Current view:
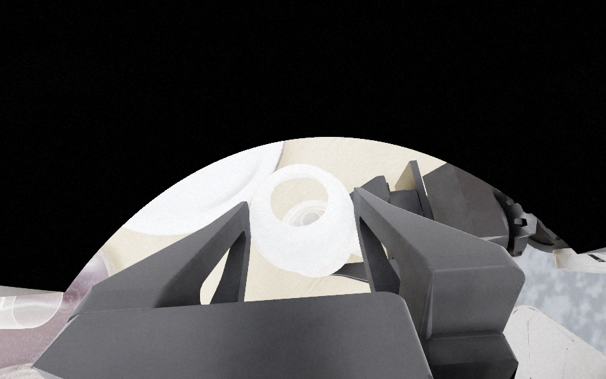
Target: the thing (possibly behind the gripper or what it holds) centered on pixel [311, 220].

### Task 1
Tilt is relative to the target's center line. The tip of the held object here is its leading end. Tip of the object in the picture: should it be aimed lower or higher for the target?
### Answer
higher
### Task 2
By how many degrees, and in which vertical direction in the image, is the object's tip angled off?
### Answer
8.3° down
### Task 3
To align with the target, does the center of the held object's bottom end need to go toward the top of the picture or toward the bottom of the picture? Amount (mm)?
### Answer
2.8 mm up
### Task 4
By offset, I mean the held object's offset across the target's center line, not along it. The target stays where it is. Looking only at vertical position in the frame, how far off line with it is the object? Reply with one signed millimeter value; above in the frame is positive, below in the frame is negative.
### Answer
-2.8 mm
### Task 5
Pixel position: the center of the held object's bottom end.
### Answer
(302, 218)
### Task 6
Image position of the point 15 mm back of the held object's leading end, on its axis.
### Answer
(300, 206)
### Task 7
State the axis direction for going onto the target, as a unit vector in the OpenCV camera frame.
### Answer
[0.02, 0.38, 0.93]
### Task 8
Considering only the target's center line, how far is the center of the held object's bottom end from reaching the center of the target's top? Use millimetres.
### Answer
Unclear when looking along the axis: probably 6 to 24 mm. A look from the side would help.
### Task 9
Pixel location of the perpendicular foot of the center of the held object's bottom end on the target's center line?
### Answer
(311, 212)
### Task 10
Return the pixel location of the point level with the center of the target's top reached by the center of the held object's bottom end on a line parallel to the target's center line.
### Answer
(303, 225)
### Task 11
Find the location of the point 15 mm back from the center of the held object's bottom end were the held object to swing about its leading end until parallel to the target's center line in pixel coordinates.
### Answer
(301, 210)
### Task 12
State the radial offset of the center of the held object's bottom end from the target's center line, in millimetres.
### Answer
5.5
